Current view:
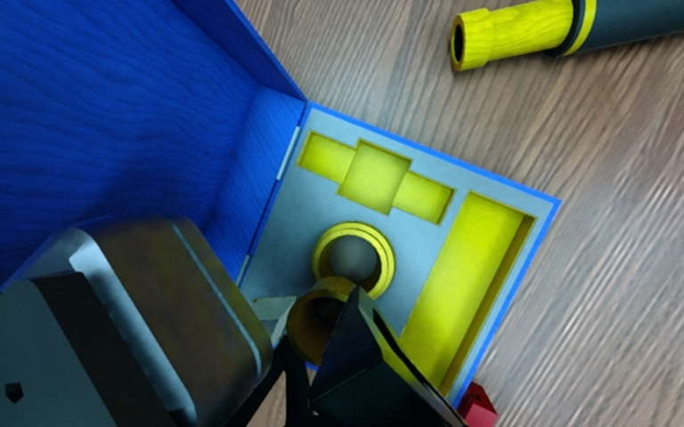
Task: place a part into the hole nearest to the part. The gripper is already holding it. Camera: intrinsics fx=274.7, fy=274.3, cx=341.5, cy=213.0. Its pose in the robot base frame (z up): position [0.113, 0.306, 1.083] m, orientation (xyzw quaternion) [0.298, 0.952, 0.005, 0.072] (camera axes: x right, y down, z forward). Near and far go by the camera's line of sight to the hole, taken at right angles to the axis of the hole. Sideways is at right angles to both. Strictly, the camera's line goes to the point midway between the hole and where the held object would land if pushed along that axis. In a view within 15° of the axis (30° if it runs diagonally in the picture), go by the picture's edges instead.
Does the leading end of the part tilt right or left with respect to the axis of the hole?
left

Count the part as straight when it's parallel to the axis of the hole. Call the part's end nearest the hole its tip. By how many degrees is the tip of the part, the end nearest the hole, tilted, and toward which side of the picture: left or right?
2° to the left
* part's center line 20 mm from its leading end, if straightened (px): [330, 316]

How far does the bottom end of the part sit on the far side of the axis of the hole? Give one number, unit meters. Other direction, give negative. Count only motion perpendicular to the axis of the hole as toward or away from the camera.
0.0190
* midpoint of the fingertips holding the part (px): [326, 319]
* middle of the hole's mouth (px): [349, 266]
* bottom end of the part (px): [336, 302]
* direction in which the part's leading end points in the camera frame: [0.13, -0.14, 0.98]
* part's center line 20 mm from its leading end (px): [330, 319]
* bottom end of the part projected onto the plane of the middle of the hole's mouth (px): [340, 292]

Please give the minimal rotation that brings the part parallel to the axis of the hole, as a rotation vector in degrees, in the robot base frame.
[4, -3, 0]

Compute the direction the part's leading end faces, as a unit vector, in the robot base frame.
[-0.05, -0.07, -1.00]

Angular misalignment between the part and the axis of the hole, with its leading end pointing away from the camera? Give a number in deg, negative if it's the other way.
-5

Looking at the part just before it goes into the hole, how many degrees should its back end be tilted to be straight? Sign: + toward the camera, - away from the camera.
+5°
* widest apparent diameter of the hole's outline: 65 px
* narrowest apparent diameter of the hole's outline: 62 px
